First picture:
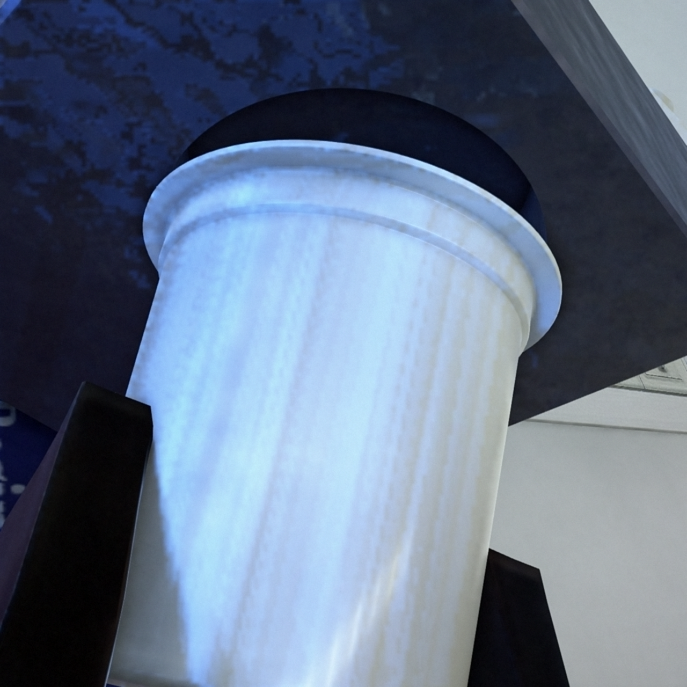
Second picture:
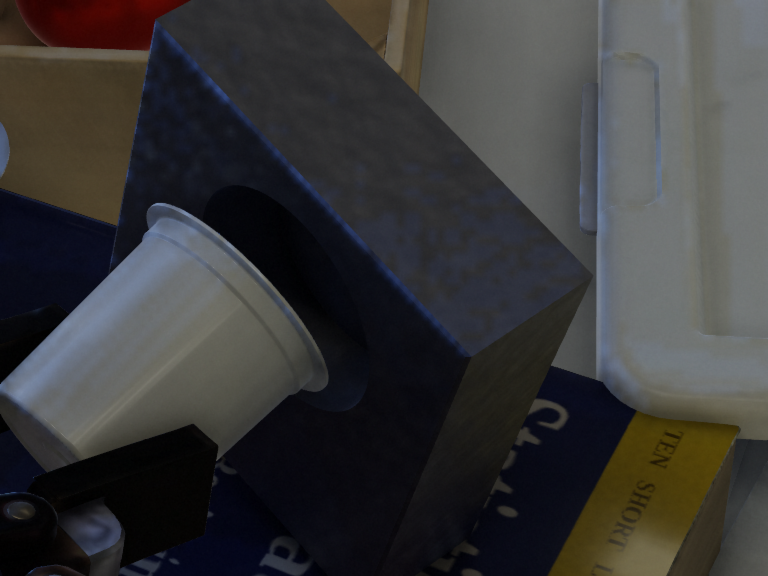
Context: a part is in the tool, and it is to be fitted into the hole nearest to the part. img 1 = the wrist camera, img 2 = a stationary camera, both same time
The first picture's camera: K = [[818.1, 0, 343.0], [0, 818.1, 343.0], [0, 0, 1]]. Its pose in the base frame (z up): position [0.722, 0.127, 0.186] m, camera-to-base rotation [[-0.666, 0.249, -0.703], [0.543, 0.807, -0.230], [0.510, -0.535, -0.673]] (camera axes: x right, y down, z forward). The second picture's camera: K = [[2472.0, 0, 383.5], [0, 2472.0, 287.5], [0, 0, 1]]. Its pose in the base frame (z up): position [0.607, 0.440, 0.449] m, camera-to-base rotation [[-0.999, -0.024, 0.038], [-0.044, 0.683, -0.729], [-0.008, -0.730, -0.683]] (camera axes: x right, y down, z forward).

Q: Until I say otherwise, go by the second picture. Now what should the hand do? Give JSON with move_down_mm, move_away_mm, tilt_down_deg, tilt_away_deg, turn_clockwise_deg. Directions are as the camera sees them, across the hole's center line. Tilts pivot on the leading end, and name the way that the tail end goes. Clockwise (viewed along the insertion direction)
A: {"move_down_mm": 5.0, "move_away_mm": 2.5, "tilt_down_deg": -12, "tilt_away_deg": -11, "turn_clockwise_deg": 0}
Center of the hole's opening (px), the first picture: (348, 260)
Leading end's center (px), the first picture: (347, 279)
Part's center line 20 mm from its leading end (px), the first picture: (310, 440)
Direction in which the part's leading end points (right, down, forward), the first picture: [0.20, -0.88, 0.43]
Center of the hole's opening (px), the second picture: (283, 300)
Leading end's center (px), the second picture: (238, 296)
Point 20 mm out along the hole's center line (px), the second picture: (203, 349)
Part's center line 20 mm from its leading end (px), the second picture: (163, 368)
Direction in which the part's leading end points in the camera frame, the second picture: [0.68, -0.67, 0.30]
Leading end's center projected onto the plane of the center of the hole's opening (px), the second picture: (274, 274)
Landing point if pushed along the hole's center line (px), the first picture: (354, 227)
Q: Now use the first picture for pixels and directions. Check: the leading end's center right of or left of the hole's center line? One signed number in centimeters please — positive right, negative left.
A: 0.03
